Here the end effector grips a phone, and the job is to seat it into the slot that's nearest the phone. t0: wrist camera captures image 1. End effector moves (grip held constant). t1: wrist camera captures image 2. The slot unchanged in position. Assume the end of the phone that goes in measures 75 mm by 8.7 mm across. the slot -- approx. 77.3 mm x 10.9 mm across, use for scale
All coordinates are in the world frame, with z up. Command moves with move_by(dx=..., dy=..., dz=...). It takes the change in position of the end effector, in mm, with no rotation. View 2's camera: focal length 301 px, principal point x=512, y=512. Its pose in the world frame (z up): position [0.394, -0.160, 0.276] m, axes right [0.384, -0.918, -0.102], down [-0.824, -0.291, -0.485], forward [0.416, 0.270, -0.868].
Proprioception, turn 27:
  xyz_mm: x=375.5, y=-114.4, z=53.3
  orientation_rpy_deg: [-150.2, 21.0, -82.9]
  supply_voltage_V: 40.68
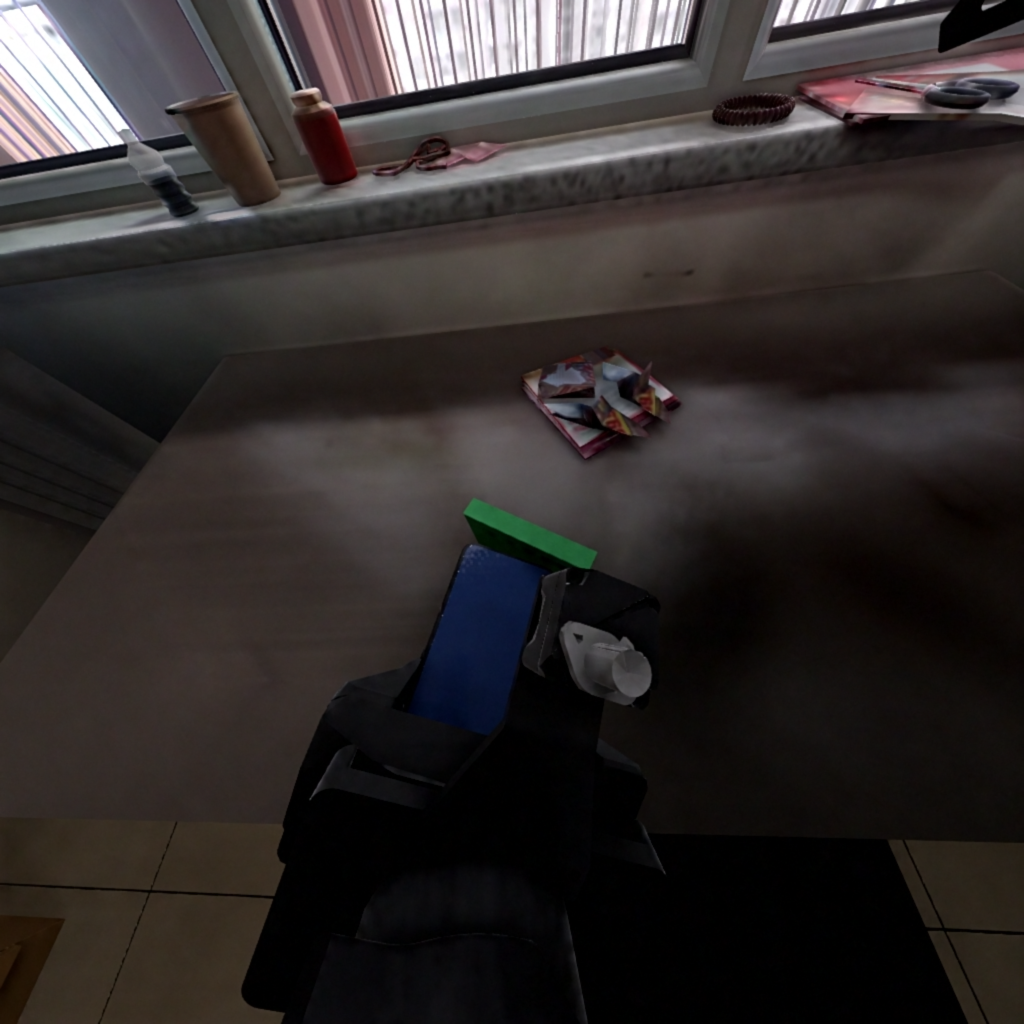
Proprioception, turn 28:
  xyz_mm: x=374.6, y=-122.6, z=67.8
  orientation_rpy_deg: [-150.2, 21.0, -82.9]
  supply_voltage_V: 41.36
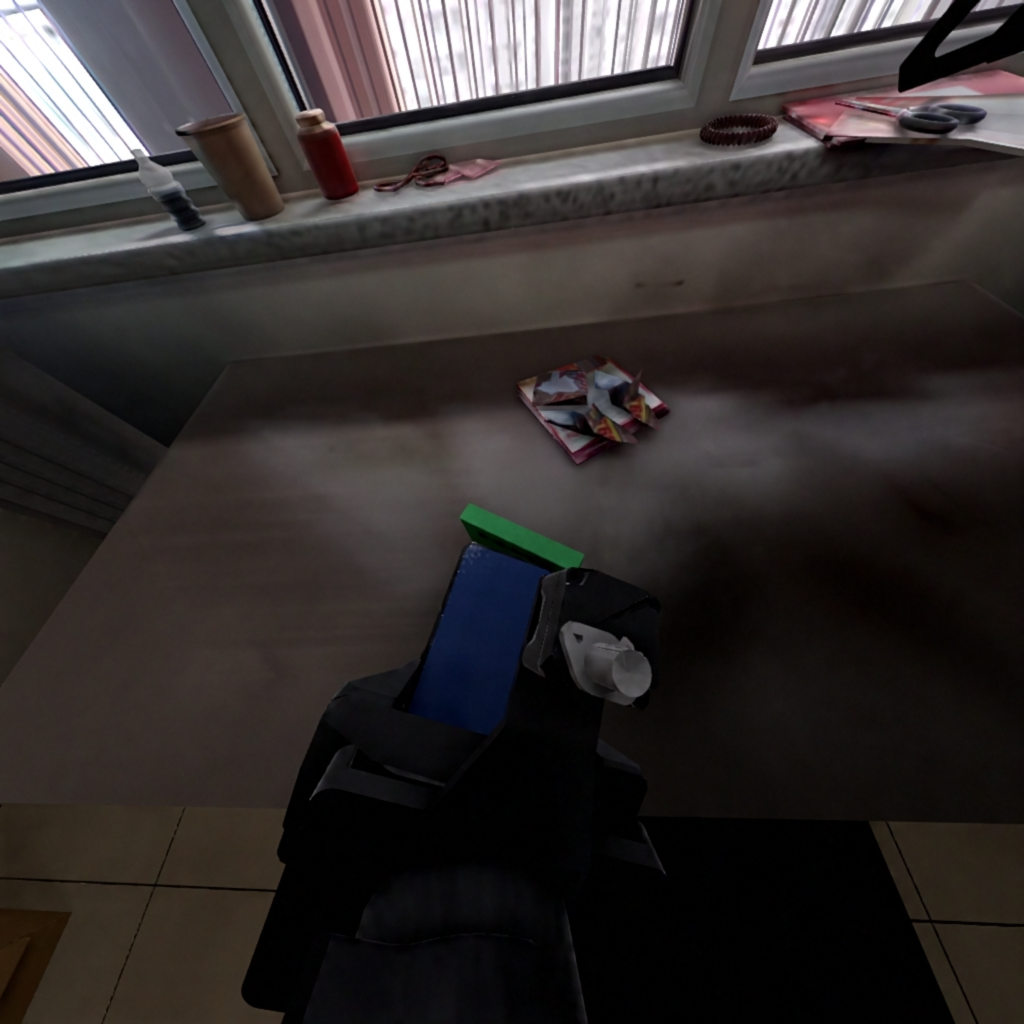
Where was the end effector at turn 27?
x=375.5, y=-114.4, z=53.3
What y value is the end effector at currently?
-122.6
